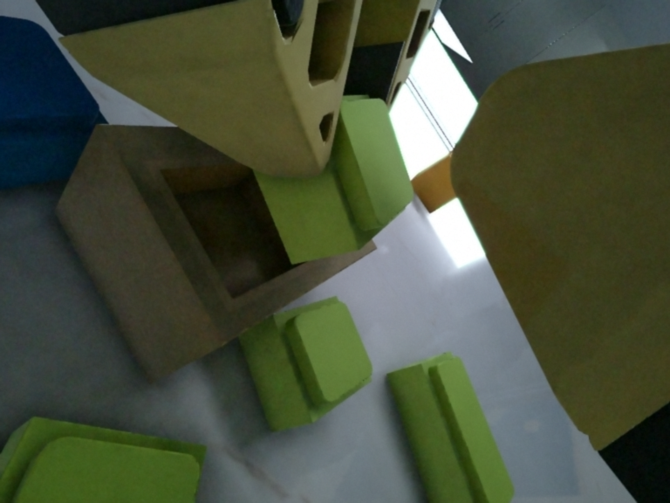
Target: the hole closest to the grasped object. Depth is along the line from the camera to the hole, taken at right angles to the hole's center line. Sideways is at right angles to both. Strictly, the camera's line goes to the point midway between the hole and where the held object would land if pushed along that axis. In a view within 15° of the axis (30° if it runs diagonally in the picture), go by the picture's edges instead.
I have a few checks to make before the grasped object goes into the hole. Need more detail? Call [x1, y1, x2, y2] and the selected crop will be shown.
[80, 40, 410, 370]
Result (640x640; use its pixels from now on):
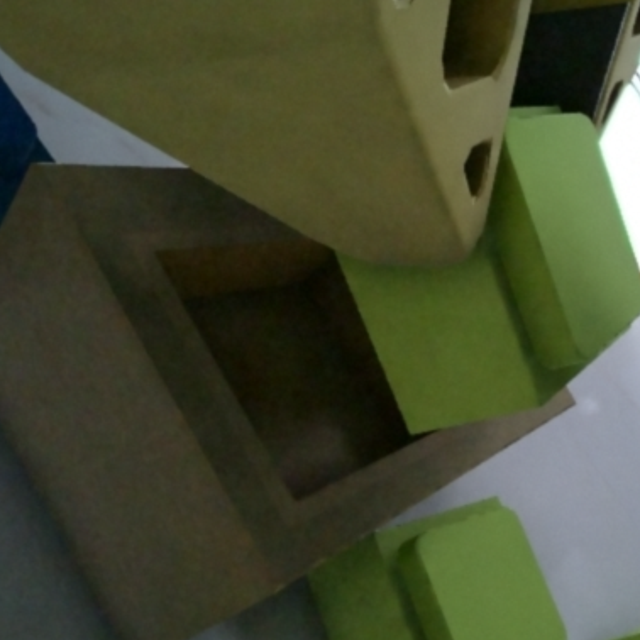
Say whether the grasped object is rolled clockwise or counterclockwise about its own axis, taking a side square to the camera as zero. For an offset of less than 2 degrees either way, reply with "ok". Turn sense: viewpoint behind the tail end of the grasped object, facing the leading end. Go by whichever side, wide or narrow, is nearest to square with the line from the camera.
ok
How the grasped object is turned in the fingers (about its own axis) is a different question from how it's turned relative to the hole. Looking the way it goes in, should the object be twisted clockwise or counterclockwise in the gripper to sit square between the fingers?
It should be twisted counterclockwise in the gripper.
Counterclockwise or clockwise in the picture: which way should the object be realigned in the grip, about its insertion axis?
counterclockwise
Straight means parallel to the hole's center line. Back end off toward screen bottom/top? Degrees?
Toward screen bottom, 15°
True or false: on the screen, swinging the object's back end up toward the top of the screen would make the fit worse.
False
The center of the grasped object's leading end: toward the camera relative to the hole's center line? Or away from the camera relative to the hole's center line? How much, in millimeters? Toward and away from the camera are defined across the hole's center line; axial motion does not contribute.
Away, 12 mm
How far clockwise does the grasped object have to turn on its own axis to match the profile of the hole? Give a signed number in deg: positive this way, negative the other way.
7
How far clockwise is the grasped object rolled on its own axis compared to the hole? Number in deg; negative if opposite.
-7
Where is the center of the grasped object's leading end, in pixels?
(432, 283)
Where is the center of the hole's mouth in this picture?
(326, 347)
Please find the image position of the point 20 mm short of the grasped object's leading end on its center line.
(559, 237)
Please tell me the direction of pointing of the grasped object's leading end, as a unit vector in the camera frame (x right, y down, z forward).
[-0.81, 0.17, 0.56]
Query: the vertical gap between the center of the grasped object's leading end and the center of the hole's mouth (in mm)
11 mm
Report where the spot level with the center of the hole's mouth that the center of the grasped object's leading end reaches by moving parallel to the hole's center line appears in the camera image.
(383, 324)
